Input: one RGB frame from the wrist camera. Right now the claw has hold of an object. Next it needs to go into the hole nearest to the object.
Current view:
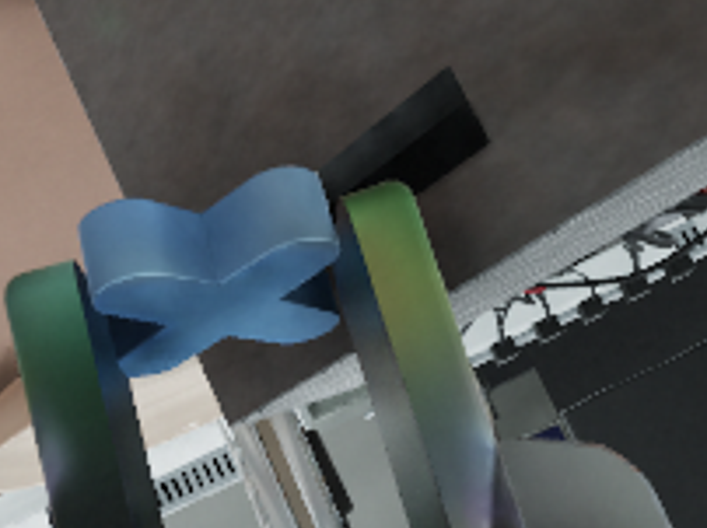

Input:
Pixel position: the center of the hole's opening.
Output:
[371, 177]

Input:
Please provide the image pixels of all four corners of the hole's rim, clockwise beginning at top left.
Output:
[272, 206], [449, 64], [490, 142], [305, 275]

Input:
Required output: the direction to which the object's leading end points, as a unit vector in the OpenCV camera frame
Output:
[0.68, 0.09, 0.73]

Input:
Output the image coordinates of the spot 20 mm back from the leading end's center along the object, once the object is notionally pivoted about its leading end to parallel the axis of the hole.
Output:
[191, 326]

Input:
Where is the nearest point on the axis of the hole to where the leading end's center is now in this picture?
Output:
[321, 179]

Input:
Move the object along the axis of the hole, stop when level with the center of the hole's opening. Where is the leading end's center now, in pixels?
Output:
[368, 290]

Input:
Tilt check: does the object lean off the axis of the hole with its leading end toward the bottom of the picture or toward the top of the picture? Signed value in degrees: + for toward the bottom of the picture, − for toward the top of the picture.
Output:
14

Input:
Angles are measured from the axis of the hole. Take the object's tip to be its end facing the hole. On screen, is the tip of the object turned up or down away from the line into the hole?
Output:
down

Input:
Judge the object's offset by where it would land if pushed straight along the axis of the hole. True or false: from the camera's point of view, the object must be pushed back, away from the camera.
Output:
False

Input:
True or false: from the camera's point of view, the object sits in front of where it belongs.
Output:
False

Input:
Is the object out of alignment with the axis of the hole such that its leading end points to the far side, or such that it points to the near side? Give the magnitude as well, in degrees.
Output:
4° to the near side

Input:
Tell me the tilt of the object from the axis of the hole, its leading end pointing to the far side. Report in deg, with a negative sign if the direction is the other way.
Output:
-4

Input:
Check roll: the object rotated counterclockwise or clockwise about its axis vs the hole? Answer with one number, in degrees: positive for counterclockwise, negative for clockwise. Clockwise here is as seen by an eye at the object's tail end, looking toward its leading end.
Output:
-1

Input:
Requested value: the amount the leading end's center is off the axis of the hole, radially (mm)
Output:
13
